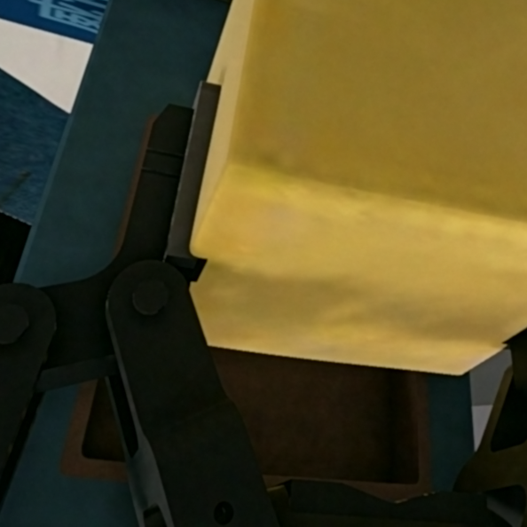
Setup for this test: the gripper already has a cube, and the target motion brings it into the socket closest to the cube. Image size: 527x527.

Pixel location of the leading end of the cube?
(322, 219)
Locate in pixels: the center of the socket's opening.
(280, 296)
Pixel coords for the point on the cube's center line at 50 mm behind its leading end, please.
(399, 103)
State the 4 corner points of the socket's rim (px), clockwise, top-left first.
(158, 126), (411, 189), (419, 489), (78, 459)
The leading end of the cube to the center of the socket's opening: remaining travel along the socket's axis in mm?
9.5 mm
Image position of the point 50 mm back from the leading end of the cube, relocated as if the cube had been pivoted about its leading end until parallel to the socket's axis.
(421, 127)
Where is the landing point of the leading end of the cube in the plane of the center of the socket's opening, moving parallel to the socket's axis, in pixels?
(308, 232)
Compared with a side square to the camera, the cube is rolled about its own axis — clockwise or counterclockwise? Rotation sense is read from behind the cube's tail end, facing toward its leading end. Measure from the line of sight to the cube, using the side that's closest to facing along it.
counterclockwise
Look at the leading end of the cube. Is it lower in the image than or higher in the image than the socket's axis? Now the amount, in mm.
higher, 17.7 mm
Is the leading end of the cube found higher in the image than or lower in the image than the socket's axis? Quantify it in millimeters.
higher, 17.7 mm
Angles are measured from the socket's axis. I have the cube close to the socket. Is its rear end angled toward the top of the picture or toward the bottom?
Top
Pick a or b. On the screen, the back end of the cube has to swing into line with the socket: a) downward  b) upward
a
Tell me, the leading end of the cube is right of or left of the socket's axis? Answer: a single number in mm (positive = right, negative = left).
6.8
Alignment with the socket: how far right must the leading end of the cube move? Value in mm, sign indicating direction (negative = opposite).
-6.8
